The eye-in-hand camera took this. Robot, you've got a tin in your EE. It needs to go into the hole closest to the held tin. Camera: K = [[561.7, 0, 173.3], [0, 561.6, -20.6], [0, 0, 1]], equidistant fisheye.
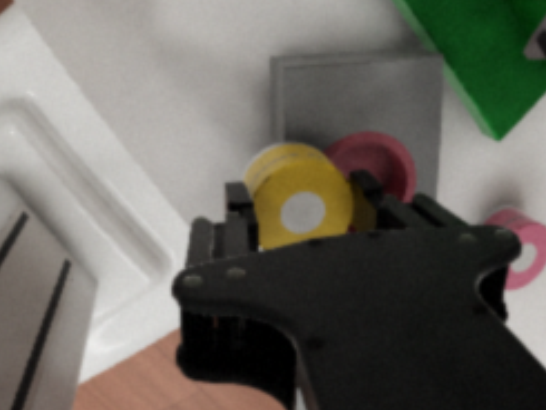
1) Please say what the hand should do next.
Move the tin 32 mm to the right and 5 mm toward the bottom of the picture. Then slide it straight in.
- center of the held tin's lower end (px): [287, 186]
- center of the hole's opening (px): [361, 190]
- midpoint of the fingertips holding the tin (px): [298, 201]
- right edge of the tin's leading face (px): [333, 183]
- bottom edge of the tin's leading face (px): [284, 229]
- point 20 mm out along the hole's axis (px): [378, 208]
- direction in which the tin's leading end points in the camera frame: [-0.01, 0.01, 1.00]
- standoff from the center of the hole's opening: 4 mm
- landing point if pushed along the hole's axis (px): [285, 183]
